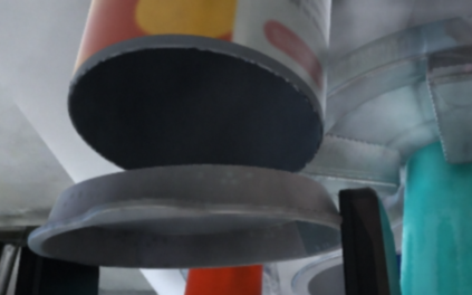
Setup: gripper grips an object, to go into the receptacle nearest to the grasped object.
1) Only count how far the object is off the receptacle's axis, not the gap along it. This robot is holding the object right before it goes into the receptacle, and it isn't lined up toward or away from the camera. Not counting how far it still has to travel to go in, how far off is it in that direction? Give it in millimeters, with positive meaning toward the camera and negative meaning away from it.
+10.3 mm

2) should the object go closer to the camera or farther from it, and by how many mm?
farther from the camera, 10.3 mm

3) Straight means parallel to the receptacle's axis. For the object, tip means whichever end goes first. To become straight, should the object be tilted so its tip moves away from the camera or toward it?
It should be tilted so its tip moves away from the camera.

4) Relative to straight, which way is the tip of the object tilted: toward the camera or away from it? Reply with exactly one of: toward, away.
toward

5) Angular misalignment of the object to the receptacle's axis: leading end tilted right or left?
Left

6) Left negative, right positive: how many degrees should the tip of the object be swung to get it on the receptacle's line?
10°
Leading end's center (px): (193, 204)
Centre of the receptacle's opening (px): (194, 131)
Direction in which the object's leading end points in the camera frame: [-0.03, -0.96, 0.28]
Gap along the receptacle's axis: 24.5 mm
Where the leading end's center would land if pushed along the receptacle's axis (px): (207, 109)
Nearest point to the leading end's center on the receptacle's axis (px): (179, 222)
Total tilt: 15°
